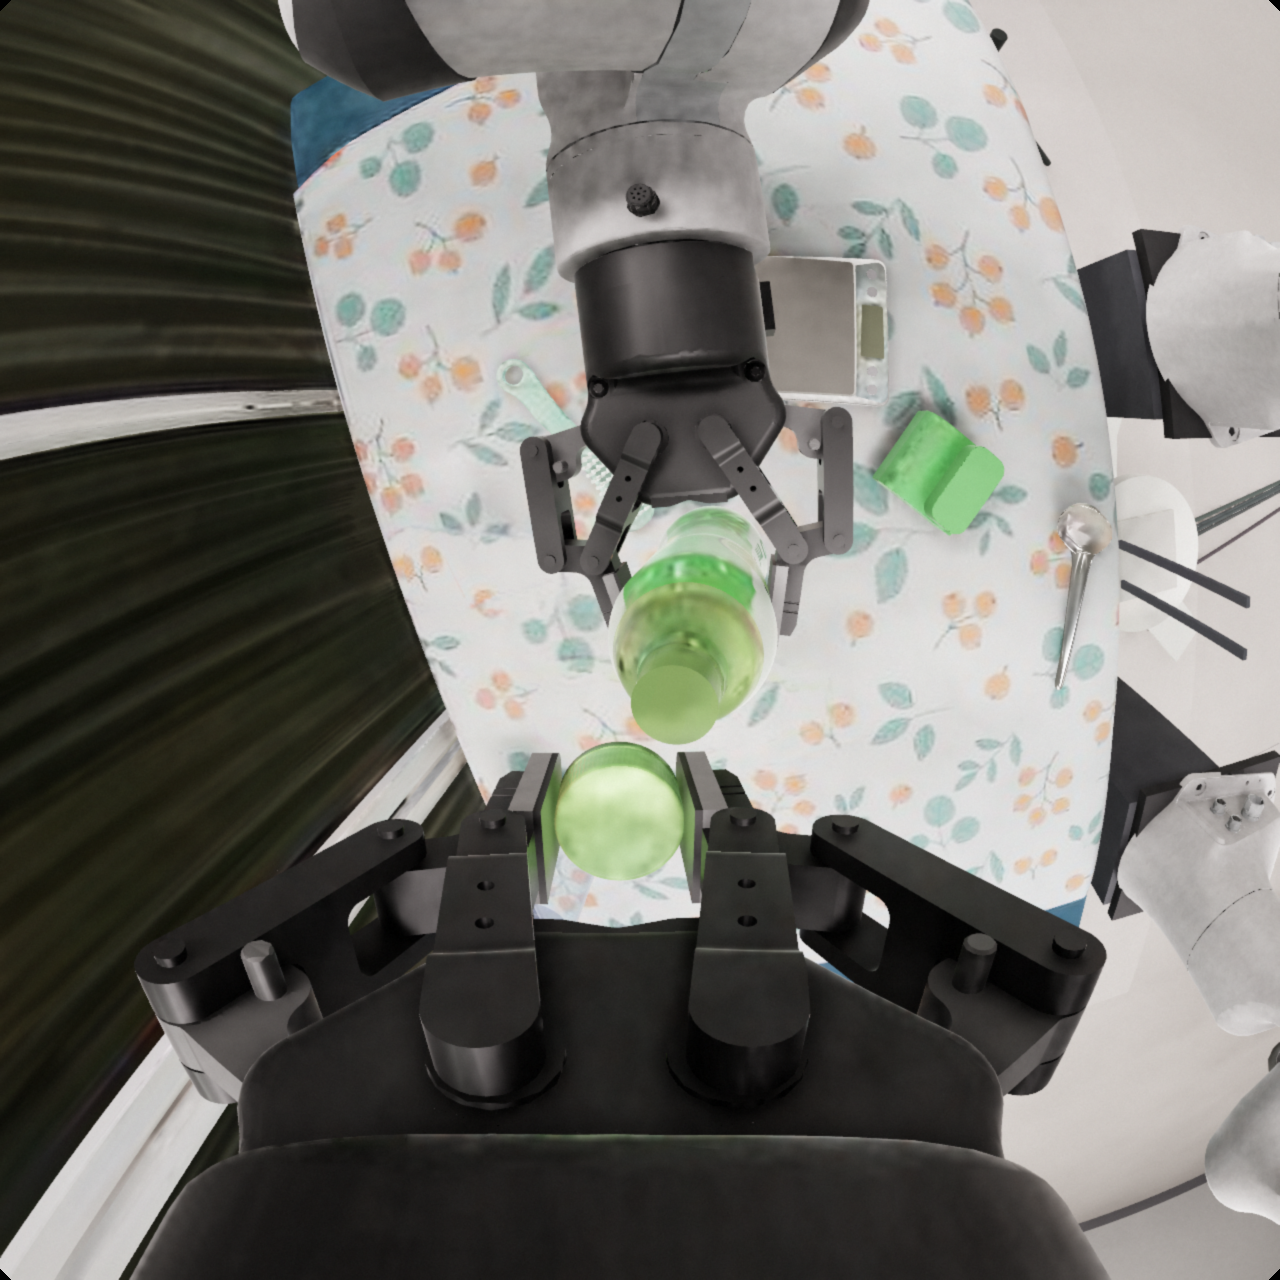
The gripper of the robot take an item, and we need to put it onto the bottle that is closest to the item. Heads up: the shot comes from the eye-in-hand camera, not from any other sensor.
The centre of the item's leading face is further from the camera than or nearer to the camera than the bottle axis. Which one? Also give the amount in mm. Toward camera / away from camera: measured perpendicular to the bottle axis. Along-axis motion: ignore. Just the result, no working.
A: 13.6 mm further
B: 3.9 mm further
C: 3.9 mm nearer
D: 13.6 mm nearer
A

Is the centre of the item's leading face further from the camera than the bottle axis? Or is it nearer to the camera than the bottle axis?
further

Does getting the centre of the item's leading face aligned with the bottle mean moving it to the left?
no
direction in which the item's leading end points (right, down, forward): [-0.03, -0.13, 0.99]

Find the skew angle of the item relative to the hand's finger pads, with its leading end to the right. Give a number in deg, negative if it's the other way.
0
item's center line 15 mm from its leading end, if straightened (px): [606, 834]
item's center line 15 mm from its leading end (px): [619, 823]
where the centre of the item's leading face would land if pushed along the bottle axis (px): [641, 738]
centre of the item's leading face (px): [619, 798]
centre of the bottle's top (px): [674, 706]
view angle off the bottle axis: 27 deg

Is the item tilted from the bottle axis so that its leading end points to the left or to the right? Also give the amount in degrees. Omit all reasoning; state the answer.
left, 8 deg

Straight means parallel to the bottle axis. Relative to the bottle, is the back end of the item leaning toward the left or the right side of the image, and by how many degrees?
Toward the right side, 8 degrees

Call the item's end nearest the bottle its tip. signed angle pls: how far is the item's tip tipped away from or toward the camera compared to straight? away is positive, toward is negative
+15°

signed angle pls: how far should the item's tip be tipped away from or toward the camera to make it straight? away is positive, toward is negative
-15°
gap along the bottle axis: 31.6 mm
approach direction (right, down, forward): [0.17, -0.34, 0.93]
